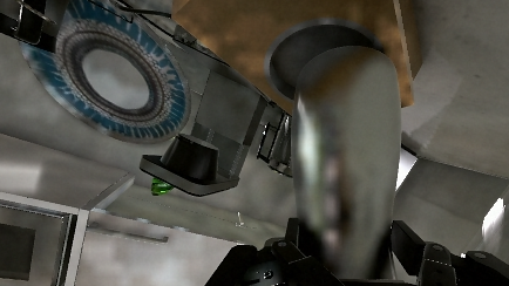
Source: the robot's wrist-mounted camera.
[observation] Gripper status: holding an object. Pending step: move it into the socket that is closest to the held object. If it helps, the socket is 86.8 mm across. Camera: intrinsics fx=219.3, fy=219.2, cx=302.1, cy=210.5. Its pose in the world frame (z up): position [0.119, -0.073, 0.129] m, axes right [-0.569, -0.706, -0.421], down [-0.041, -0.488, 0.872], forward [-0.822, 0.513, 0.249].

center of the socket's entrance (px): (322, 75)
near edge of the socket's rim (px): (319, 24)
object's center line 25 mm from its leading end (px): (344, 112)
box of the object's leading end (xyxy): [298, 44, 395, 109]
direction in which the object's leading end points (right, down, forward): [0.04, -0.99, 0.09]
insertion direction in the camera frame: [0.02, -0.99, 0.11]
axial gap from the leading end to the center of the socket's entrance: 4.4 mm
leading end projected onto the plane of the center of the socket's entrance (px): (344, 78)
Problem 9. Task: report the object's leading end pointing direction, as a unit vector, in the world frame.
[-0.06, 0.51, -0.86]
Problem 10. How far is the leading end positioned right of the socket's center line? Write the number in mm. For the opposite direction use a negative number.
+17.8
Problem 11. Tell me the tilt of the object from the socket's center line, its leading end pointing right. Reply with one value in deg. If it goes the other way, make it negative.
+1
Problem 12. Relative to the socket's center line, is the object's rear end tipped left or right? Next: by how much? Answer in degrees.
1 degree left
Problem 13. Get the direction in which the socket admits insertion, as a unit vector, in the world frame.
[-0.06, 0.53, -0.85]
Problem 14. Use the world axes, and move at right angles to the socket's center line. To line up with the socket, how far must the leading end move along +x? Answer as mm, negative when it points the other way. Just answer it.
+13.5
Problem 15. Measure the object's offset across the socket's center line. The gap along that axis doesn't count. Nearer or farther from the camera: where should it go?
nearer
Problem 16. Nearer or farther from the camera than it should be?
farther
